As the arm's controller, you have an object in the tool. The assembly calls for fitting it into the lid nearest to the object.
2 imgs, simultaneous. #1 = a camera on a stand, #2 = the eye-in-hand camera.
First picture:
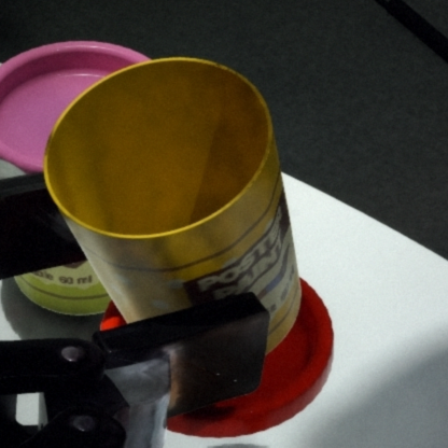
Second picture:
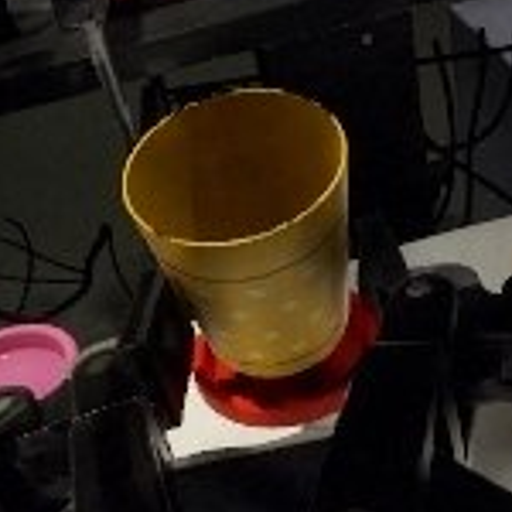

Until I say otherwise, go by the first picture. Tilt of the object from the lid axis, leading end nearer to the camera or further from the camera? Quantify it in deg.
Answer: 9° further
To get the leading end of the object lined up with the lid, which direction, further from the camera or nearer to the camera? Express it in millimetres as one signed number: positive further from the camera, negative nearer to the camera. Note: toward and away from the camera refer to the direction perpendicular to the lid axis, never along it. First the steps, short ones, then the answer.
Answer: The first picture: leading end at (218, 307), lid at (216, 330)
The second picture: leading end at (276, 318), lid at (283, 338)
Let g be the gap along the axis, d the offset away from the first picture's camera, and s the offset to the right in the first picture
s ≈ 0.3 mm
In the first picture it looks 5.1 mm out along the axis: 0.7 g + 0.72 d = 5.1
In the second picture it looks -0.4 mm across the axis (right is positive): -0.82 d + 0.57 s = -0.4
Solving: g = 6.6 mm, d = 0.7 mm
=> -0.7
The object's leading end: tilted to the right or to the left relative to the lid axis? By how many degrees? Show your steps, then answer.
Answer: Leading end at (218, 307)
50 mm back along its center line: (163, 162)
If it were straight, that would be at (218, 131)
The difference has a component of 54.2 px to the left
At about 5.01 px/mm, that's 54.2 / 5.01 = 10.8 mm
Its top leans asin(10.8 / 50) = 12° that way, so its leading end points to the right
=> 12° right
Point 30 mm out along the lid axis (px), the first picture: (216, 230)
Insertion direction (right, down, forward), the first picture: [-0.03, 0.73, 0.68]
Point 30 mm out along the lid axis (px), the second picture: (258, 245)
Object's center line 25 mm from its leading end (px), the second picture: (259, 256)
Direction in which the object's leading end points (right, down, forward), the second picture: [0.20, 0.63, 0.75]
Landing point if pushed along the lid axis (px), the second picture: (281, 337)
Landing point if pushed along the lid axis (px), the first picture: (218, 328)
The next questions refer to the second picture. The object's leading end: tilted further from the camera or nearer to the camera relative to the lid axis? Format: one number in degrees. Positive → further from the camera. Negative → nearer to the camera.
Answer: +15
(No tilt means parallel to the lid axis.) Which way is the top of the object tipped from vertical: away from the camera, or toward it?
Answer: toward
